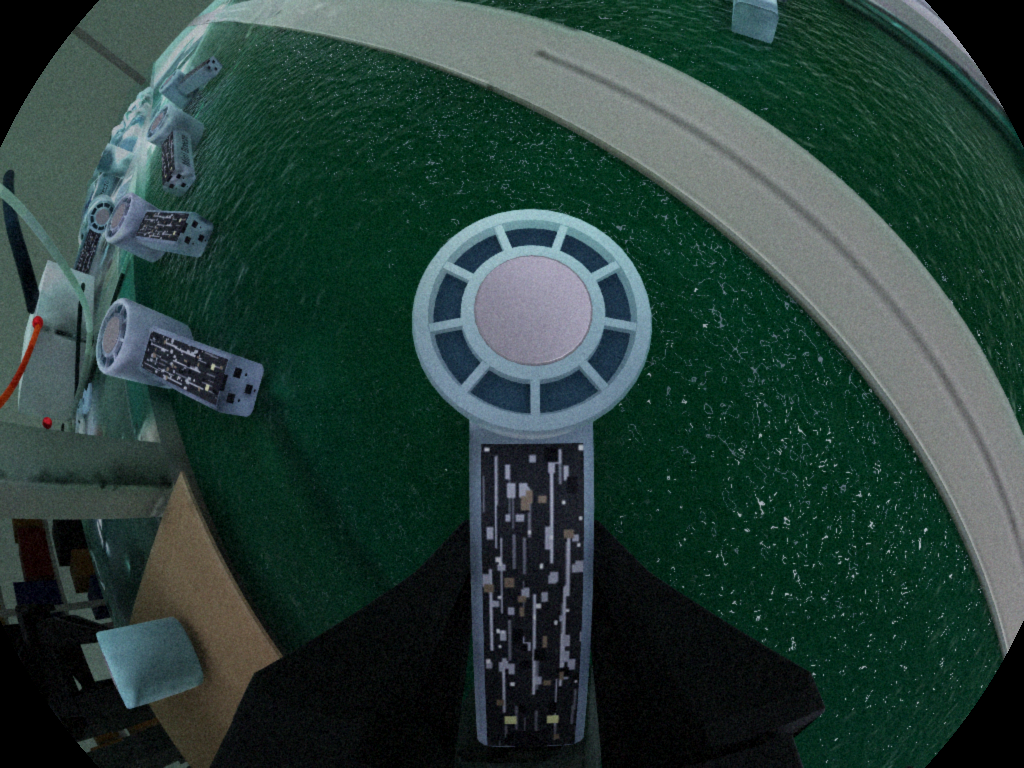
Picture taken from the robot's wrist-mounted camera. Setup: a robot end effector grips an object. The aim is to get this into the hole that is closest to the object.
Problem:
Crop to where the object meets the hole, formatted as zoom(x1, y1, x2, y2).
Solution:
zoom(220, 298, 690, 768)
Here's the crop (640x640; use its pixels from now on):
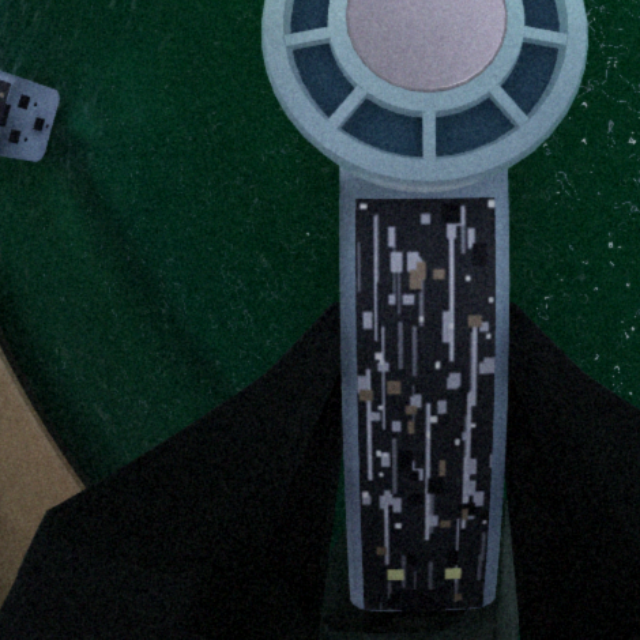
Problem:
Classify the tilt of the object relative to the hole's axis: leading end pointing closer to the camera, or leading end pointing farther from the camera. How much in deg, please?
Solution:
Farther, 4°
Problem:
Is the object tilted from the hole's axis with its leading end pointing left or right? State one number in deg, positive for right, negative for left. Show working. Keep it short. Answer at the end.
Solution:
Leading end at (421, 572)
50 mm back along its center line: (423, 387)
If it were straight, that would be at (371, 389)
The difference has a component of 49.3 px right
At about 4.8 px/mm, that's 49.3 / 4.8 = 10.3 mm
Its back end leans asin(10.3 / 50) = 12° that way, so its leading end points left
Answer: -12
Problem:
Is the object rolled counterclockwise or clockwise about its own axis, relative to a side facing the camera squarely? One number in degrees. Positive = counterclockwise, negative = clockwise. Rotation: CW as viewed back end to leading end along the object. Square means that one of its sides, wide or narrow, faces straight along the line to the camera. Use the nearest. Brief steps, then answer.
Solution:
Across its leading end, its midline runs from (354, 571) to (489, 569)
Square to the camera, that would run from (354, 570) to (489, 570)
So it's rolled about 2° counterclockwise
Answer: 2
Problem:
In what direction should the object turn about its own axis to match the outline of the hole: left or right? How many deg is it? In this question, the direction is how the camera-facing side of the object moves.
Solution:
Left, 11°
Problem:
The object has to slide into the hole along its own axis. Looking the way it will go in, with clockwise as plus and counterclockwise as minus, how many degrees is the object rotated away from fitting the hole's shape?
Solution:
-11°
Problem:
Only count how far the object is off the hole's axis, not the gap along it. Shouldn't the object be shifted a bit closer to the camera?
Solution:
No
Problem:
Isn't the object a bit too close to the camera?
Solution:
Yes
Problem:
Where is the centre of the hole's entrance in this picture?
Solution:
(401, 591)
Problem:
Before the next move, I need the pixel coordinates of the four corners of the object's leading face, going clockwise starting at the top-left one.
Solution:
(359, 537), (480, 535), (498, 608), (347, 612)
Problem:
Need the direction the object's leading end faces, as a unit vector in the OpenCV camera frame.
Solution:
[0.01, 0.98, -0.18]
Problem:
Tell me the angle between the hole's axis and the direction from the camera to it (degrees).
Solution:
53°
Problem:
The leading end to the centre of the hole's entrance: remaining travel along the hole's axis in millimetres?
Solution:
6.9 mm
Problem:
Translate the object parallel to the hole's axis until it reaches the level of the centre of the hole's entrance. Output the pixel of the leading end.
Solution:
(427, 592)
